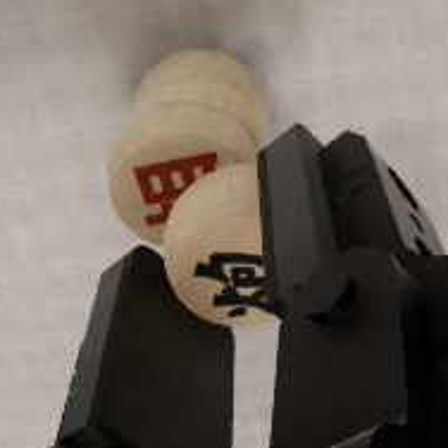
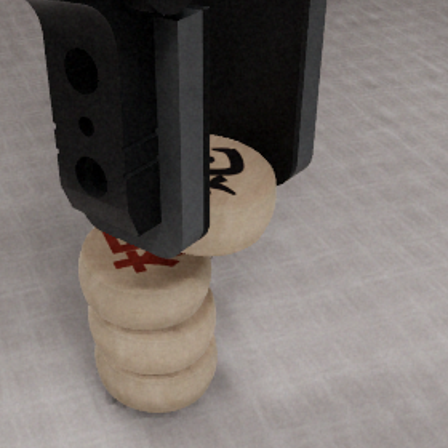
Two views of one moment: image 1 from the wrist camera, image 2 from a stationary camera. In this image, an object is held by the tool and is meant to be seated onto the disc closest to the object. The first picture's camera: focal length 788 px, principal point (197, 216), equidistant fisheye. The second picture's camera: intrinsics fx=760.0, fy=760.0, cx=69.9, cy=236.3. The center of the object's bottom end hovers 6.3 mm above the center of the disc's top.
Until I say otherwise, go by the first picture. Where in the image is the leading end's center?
(244, 224)

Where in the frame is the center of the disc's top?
(183, 196)

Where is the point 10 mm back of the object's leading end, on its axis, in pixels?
(252, 268)

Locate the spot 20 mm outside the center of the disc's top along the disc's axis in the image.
(180, 283)

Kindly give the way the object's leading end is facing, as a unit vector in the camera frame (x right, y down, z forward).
[-0.07, -0.61, 0.79]

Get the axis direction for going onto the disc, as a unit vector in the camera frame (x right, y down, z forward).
[0.00, -0.61, 0.79]

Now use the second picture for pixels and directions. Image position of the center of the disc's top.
(144, 245)

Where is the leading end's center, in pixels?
(197, 217)

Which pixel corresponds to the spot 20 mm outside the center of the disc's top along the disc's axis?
(147, 152)

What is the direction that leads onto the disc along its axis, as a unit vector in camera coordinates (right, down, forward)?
[0.04, 0.78, 0.62]

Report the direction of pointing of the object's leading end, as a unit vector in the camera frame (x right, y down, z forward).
[-0.03, 0.78, 0.62]

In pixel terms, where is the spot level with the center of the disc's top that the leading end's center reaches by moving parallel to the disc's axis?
(195, 245)

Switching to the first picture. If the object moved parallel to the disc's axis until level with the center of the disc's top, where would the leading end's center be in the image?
(242, 199)

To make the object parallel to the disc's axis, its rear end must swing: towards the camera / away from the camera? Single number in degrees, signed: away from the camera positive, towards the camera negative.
-0.2

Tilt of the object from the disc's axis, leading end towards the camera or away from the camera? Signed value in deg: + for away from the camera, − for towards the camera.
-0.2

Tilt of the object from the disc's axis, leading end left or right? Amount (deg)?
left, 4.3 deg

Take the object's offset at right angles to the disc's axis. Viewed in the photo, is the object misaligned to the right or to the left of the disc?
Right

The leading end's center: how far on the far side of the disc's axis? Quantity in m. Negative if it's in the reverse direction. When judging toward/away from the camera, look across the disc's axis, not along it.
0.001
